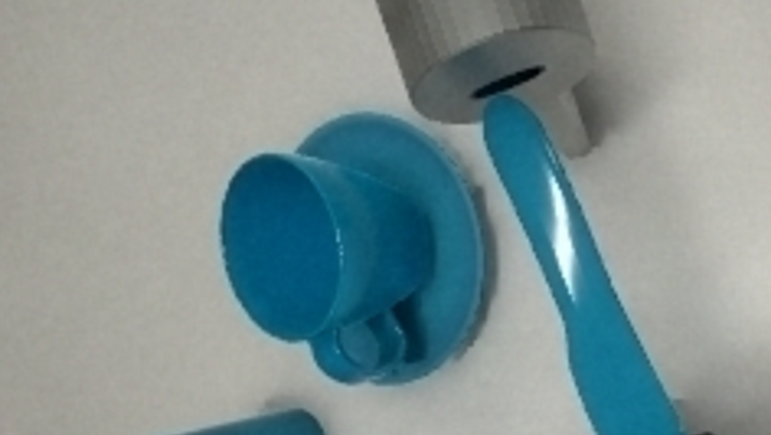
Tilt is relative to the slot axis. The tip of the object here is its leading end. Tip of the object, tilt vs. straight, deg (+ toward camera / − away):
4.4°
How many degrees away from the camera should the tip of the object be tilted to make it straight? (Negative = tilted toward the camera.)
4.4°
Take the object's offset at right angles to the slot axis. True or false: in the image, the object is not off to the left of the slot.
False
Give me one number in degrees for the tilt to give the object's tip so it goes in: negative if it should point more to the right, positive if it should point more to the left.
-5.2°
